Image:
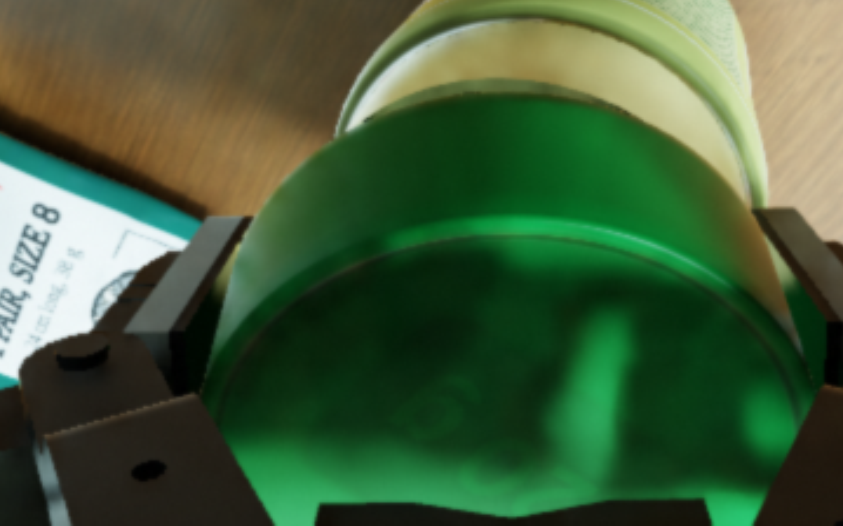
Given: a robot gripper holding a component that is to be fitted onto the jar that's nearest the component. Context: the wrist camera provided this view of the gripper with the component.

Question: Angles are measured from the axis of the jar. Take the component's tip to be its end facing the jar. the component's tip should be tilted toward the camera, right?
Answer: no
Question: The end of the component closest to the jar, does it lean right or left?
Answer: It leans left.
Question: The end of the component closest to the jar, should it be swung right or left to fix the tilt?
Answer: It should be swung right.
